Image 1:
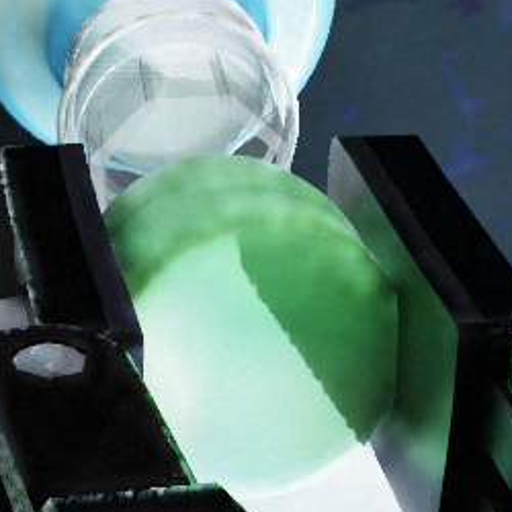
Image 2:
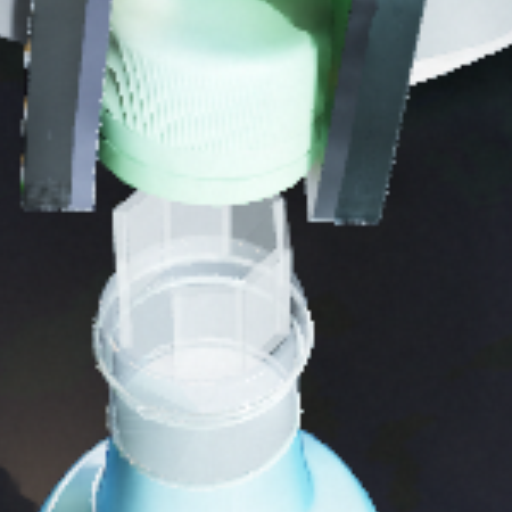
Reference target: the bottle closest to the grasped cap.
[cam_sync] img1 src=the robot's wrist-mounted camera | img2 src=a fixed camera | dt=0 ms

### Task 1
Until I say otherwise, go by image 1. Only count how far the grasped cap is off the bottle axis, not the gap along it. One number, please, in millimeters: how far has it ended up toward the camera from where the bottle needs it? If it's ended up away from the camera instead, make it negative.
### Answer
-2 mm
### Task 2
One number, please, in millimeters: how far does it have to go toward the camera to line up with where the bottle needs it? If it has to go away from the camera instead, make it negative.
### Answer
+2 mm
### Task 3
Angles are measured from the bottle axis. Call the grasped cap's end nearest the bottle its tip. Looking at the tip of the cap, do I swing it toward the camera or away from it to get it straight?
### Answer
Toward
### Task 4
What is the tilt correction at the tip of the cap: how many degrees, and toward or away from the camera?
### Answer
4° toward the camera
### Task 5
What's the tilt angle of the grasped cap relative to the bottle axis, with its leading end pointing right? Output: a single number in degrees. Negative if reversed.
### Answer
-7
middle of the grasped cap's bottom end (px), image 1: (211, 287)
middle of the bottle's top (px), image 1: (190, 190)
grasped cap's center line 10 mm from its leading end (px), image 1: (234, 326)
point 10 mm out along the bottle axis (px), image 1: (199, 230)
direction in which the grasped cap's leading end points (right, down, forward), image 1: [-0.03, -0.33, 0.94]
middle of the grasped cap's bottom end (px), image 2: (204, 130)
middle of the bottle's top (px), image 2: (201, 230)
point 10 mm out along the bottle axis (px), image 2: (200, 169)
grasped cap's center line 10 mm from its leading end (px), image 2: (212, 57)
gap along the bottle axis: 18 mm
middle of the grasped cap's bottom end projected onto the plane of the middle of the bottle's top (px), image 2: (206, 243)
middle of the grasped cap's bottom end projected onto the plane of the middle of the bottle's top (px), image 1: (194, 208)
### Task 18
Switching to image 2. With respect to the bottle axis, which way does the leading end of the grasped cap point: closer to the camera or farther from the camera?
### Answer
closer
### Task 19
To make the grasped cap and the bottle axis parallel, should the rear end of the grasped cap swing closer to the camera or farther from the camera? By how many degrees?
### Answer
6° closer
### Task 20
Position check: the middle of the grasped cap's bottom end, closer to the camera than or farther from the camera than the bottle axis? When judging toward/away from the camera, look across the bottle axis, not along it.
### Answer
closer
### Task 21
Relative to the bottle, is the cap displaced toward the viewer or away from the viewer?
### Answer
Toward the viewer
